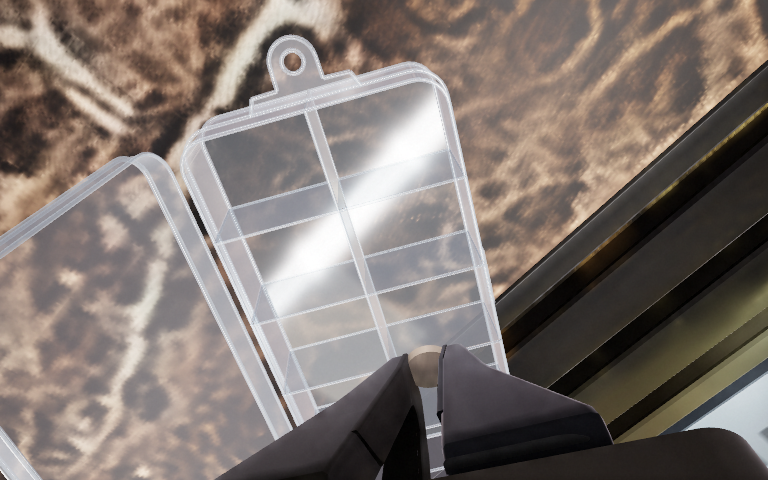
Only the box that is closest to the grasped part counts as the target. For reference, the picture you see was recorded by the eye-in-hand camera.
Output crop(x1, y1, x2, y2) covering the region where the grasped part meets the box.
crop(270, 150, 550, 430)
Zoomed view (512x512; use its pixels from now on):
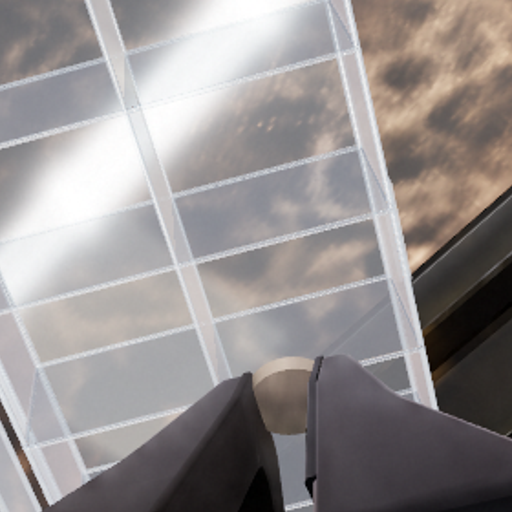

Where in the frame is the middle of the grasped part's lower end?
[289, 384]

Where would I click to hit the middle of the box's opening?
[302, 308]

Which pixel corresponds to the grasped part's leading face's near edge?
[281, 352]

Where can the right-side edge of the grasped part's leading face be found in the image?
[332, 376]

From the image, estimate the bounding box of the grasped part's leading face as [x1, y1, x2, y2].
[246, 350, 332, 416]

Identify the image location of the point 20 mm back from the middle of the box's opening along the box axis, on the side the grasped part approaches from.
[325, 400]

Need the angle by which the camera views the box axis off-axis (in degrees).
37

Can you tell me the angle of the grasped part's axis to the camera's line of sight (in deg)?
43

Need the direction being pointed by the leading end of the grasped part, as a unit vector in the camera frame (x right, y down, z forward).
[-0.04, -0.52, 0.86]

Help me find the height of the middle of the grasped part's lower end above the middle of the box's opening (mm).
10

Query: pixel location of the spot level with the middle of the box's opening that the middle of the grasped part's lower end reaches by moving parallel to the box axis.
[280, 340]

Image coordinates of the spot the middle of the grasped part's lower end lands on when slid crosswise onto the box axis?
[313, 351]

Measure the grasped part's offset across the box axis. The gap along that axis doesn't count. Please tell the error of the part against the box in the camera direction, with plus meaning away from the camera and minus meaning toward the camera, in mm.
+5 mm

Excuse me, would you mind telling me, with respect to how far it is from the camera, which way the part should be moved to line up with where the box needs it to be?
Nearer the camera

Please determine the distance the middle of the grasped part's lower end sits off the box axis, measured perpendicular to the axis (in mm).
6
